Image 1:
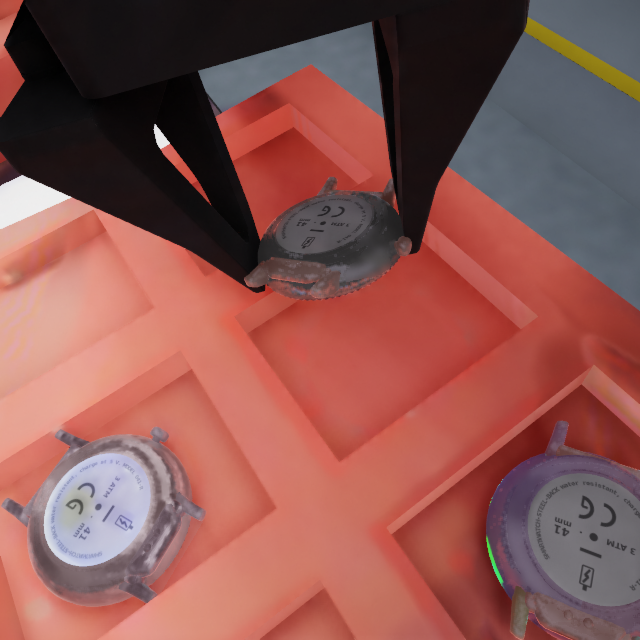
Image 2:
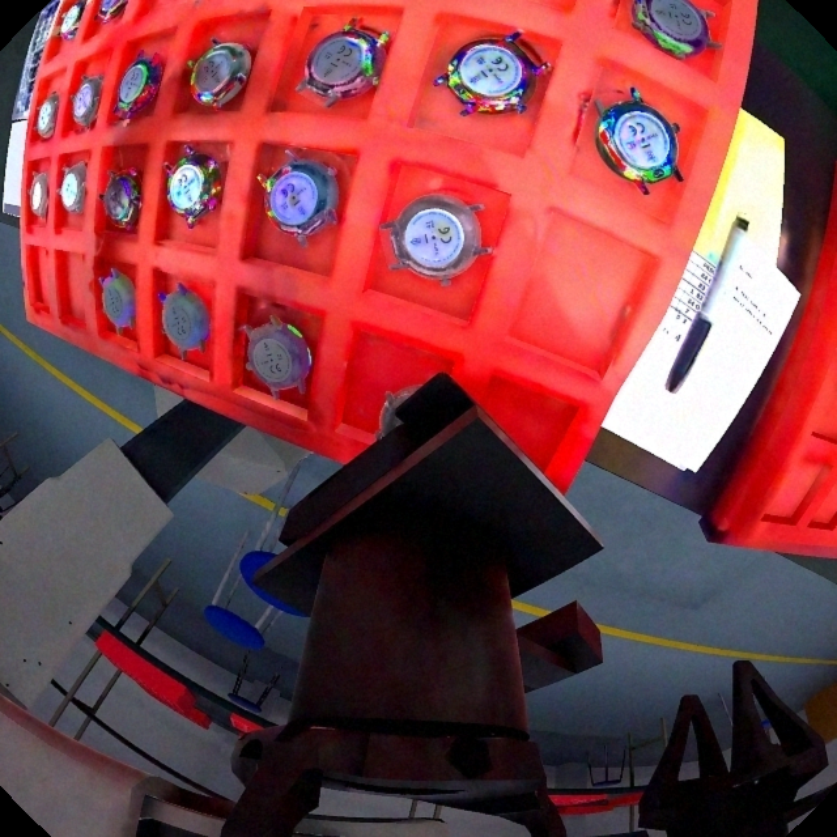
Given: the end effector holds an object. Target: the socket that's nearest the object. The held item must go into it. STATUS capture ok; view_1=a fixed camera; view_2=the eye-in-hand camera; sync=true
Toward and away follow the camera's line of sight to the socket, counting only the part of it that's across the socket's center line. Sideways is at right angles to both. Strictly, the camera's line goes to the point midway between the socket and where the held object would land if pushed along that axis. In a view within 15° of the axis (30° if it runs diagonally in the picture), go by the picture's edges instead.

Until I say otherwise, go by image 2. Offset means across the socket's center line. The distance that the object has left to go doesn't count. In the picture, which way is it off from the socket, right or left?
right
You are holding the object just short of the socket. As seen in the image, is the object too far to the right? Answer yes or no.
Yes
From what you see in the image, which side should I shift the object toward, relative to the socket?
The left
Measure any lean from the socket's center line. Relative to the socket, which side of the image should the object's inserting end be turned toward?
Right
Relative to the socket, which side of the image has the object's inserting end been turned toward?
Left
